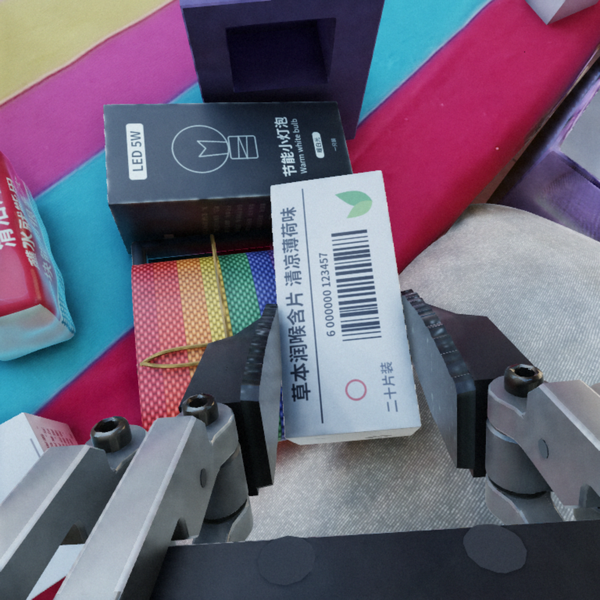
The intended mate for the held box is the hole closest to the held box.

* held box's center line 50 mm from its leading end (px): (344, 351)
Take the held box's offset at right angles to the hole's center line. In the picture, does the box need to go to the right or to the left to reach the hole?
It needs to go to the left.
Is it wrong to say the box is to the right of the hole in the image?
No
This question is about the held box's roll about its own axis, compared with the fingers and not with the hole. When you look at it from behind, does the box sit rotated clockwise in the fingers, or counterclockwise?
counterclockwise
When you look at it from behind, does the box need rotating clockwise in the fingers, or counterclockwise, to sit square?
clockwise
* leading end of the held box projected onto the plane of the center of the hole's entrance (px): (303, 71)
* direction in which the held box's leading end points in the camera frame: [-0.07, -0.93, 0.35]
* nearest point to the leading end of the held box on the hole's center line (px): (304, 191)
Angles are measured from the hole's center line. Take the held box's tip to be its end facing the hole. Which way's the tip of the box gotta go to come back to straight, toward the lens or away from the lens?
Toward
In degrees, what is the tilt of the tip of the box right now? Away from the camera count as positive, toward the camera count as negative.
+4°
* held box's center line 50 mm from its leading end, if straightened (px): (357, 352)
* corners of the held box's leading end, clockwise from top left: (269, 184), (381, 168), (379, 214), (283, 226)
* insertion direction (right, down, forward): [-0.15, -0.94, 0.30]
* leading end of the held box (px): (328, 200)
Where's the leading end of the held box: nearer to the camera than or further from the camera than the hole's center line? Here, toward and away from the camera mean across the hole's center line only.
further
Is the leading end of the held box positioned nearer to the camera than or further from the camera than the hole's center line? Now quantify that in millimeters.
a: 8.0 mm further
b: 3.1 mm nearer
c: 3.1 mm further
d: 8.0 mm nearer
a
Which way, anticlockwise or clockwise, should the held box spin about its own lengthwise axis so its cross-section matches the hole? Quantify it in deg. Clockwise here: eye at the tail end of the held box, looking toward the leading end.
clockwise, 9 deg
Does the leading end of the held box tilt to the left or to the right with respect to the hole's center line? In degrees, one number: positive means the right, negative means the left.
4
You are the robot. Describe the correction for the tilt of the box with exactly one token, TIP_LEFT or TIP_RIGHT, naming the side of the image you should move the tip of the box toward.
TIP_LEFT
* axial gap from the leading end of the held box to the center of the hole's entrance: 51.8 mm
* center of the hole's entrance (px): (281, 57)
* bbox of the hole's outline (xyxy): [223, 16, 336, 93]
